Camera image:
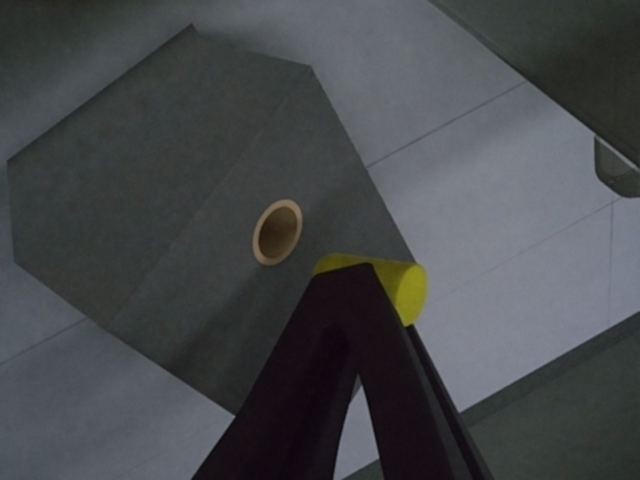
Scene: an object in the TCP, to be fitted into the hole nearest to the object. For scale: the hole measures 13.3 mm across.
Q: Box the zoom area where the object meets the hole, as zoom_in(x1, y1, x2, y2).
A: zoom_in(140, 100, 430, 390)
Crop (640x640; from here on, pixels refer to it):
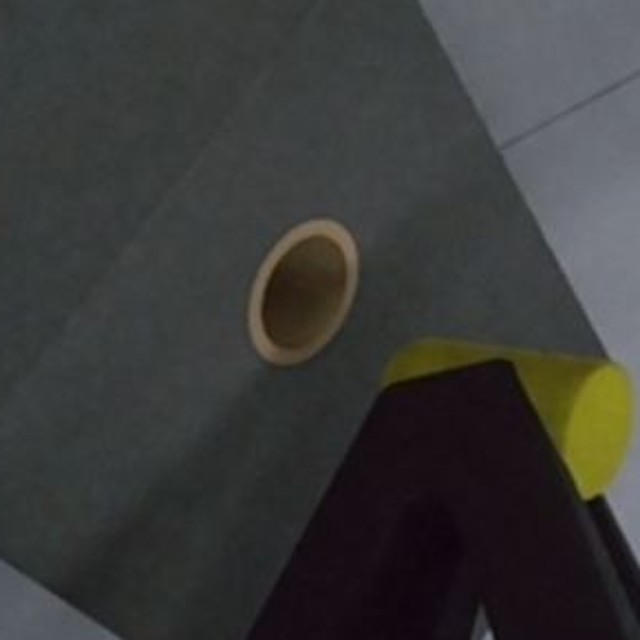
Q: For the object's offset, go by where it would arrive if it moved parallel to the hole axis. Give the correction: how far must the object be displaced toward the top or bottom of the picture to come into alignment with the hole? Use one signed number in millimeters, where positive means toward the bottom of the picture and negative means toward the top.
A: -4.5 mm
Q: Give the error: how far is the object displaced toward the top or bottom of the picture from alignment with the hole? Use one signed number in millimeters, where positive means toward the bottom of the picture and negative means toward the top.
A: +4.5 mm
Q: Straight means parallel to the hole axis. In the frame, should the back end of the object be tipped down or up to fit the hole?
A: down
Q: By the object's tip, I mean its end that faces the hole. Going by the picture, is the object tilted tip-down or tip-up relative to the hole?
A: tip-down
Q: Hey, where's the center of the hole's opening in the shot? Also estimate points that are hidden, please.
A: (305, 293)
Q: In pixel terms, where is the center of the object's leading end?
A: (392, 380)
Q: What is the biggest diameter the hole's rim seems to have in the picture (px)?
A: 122 px
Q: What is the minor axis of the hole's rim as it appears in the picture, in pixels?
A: 77 px
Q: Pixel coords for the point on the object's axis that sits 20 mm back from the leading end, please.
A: (559, 421)
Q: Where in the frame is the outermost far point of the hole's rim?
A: (339, 309)
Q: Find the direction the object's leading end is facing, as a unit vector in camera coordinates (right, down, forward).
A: [-0.79, -0.16, 0.58]
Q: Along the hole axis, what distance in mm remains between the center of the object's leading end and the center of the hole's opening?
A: 15.1 mm
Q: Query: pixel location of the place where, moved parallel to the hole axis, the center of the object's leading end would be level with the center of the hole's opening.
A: (289, 331)
